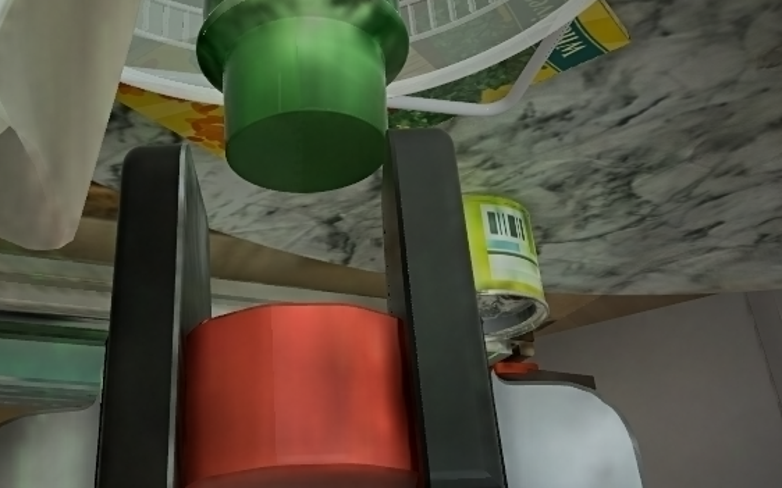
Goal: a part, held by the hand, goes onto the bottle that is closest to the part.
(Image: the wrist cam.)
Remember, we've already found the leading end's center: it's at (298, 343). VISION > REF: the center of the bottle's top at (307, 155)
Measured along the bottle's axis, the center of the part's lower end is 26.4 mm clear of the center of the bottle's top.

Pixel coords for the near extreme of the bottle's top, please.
(306, 109)
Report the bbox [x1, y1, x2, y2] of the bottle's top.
[225, 109, 389, 194]
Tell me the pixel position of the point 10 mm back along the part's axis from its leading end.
(301, 443)
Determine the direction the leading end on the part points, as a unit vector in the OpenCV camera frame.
[-0.04, -0.86, 0.51]
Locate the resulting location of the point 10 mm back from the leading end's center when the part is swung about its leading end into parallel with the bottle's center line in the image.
(302, 443)
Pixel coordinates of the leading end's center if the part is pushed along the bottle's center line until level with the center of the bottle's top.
(290, 124)
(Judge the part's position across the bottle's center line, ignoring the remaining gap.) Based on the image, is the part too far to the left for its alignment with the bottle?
Yes
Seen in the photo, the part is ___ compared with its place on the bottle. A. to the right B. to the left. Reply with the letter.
B
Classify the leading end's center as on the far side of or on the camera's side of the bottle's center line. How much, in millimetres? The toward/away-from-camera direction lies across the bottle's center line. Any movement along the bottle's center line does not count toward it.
Camera's side, 7.2 mm
